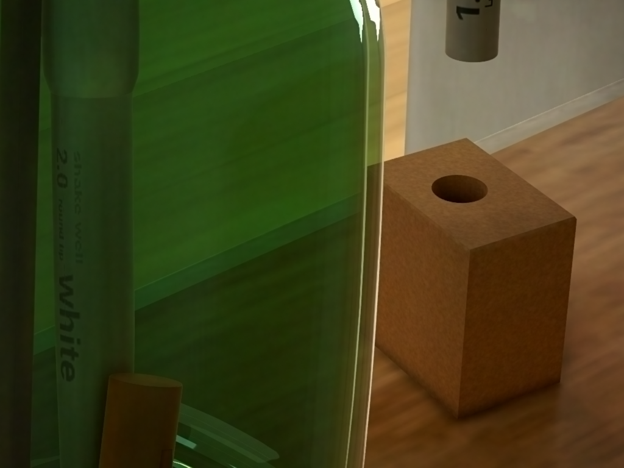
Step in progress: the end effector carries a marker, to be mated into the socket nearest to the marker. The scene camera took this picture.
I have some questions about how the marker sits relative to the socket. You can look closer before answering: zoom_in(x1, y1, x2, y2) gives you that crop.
zoom_in(240, 0, 590, 350)
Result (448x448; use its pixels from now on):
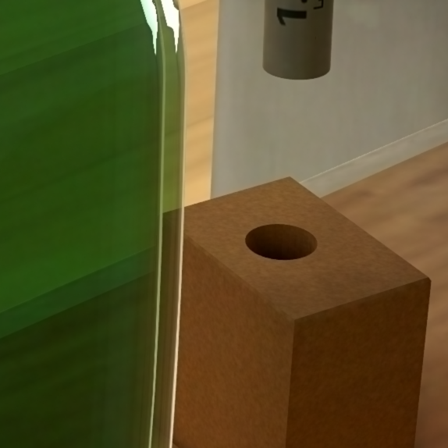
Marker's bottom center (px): [296, 68]
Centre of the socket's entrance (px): [281, 241]
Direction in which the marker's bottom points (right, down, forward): [-0.01, 0.90, 0.43]
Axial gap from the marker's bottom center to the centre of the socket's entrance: 29.8 mm
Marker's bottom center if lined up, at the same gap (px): [292, 81]
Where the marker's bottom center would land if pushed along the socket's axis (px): [284, 227]
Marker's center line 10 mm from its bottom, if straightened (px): [300, 12]
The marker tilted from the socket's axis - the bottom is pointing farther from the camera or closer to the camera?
Closer
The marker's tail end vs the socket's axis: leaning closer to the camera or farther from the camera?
Farther
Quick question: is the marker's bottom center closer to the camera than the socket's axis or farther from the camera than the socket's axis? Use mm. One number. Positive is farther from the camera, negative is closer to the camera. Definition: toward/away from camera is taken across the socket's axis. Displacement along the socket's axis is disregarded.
5.1
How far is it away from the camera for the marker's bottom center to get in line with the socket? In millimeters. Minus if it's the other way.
-5.1
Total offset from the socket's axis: 5.1 mm
